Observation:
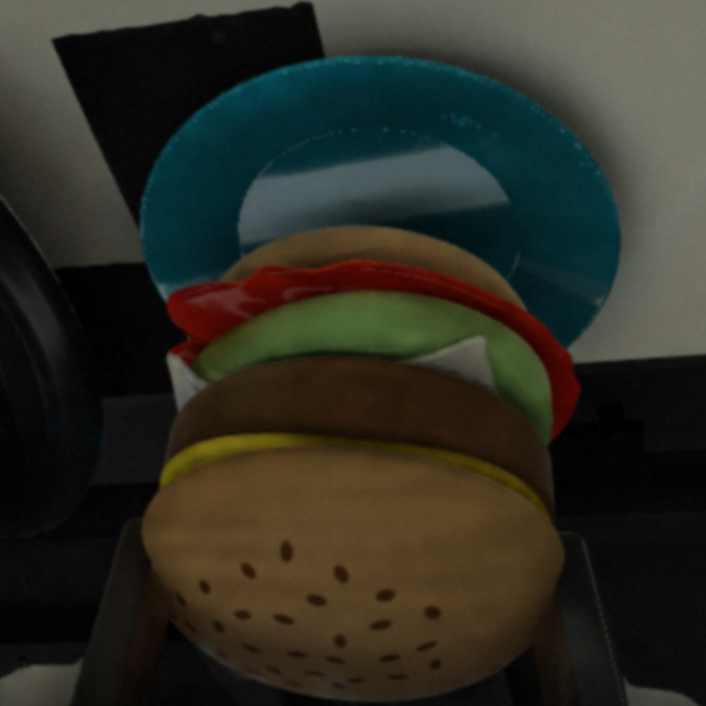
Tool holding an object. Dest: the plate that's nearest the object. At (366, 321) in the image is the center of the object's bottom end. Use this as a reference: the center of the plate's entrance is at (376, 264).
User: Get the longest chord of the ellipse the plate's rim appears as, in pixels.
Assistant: 450
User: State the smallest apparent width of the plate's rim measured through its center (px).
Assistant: 325
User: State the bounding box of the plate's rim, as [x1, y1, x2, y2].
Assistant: [155, 72, 604, 396]
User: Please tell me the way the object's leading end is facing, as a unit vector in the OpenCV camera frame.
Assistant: [0.08, -0.80, 0.60]
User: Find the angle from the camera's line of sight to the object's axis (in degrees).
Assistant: 54
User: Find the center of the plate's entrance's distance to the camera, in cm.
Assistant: 19.1 cm
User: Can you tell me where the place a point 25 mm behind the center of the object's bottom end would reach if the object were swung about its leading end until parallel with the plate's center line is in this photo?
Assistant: (358, 425)
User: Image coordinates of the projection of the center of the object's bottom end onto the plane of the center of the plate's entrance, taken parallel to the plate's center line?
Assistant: (371, 267)
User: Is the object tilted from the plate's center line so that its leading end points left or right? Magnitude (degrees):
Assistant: 1° left
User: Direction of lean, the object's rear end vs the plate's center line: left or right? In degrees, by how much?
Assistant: 1° right
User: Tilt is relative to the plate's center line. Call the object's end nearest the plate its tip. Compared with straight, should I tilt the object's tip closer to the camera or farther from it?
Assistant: Farther from the camera.
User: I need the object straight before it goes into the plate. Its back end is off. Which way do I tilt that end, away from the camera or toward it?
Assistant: Toward the camera.
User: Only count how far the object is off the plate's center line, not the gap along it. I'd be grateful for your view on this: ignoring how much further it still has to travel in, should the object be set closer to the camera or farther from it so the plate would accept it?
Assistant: closer
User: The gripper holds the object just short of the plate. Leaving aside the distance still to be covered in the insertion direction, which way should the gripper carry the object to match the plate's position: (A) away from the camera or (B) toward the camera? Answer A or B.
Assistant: B
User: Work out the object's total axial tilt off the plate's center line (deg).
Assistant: 5
